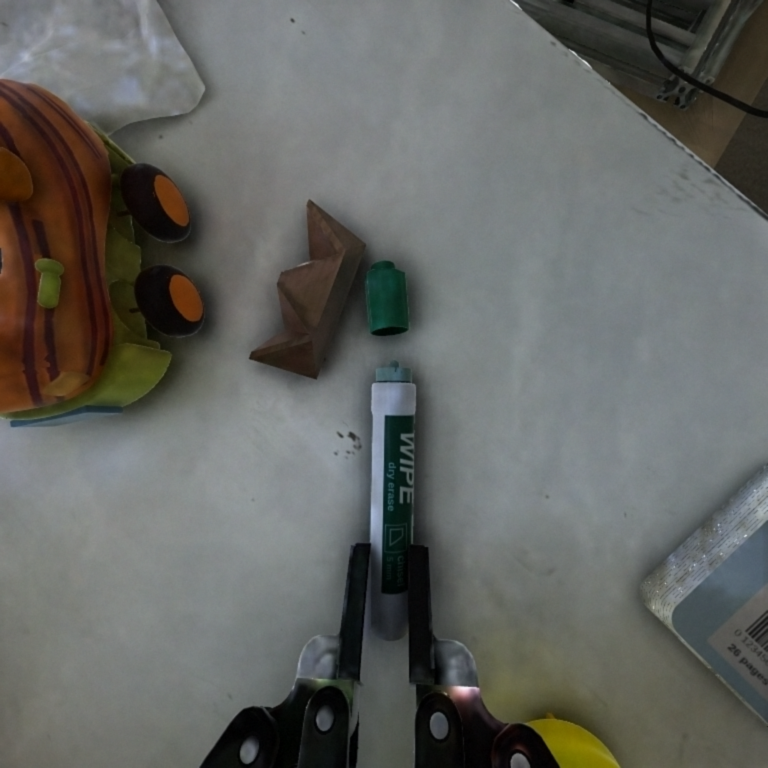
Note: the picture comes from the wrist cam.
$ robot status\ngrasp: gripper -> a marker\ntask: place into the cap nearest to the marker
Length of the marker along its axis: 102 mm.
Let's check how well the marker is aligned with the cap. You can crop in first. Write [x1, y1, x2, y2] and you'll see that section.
[270, 230, 510, 470]
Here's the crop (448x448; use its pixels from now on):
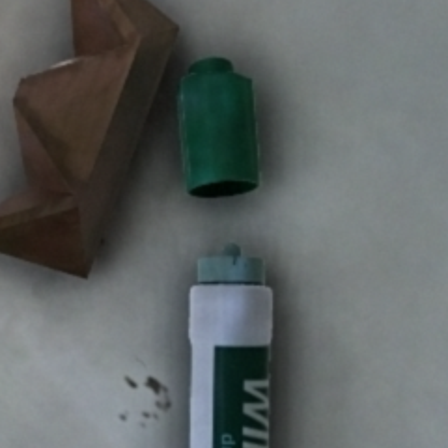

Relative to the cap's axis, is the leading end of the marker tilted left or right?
Right

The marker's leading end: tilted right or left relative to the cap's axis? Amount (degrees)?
Right, 7°

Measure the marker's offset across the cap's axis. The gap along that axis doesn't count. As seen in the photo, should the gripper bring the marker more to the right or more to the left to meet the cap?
It should bring it more to the left.

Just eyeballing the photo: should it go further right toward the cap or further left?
It should go further left.

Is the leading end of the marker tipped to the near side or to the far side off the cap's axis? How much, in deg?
0°

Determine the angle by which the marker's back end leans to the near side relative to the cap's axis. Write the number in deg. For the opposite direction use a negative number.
0

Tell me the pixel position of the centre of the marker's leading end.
(232,242)

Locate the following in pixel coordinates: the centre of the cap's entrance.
(223,189)

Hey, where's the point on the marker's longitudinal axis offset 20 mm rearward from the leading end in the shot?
(230,336)

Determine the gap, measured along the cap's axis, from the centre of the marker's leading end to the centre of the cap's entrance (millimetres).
11.9 mm

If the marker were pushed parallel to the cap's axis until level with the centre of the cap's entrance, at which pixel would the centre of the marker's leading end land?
(226,187)
